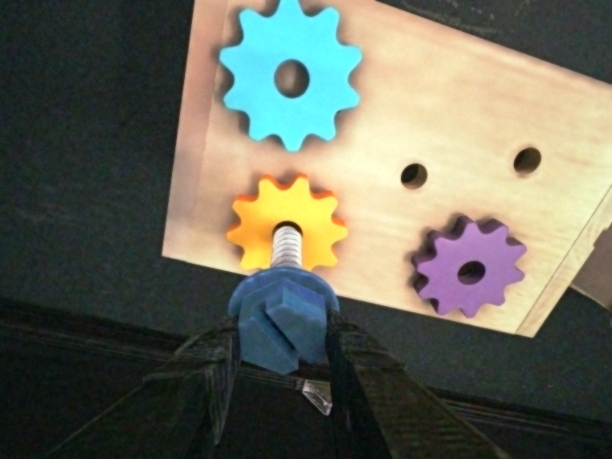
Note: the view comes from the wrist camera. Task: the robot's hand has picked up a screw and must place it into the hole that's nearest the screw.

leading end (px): [286, 236]
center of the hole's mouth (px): [287, 235]
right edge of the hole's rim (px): [302, 235]
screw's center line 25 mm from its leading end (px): [284, 270]
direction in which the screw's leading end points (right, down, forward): [-0.03, -0.48, 0.88]
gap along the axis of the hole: 2.2 mm
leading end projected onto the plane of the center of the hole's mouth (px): [286, 234]
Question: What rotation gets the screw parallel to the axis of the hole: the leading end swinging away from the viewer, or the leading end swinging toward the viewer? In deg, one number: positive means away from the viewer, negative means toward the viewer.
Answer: 6
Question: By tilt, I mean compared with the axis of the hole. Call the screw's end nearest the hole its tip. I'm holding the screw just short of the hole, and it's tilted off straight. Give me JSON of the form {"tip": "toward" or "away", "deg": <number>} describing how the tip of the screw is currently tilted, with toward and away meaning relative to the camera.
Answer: {"tip": "toward", "deg": 6}
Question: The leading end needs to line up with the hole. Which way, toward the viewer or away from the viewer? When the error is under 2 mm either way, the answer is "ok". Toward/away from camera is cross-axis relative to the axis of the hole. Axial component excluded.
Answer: ok
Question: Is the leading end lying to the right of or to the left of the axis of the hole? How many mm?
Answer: 0.5 mm left
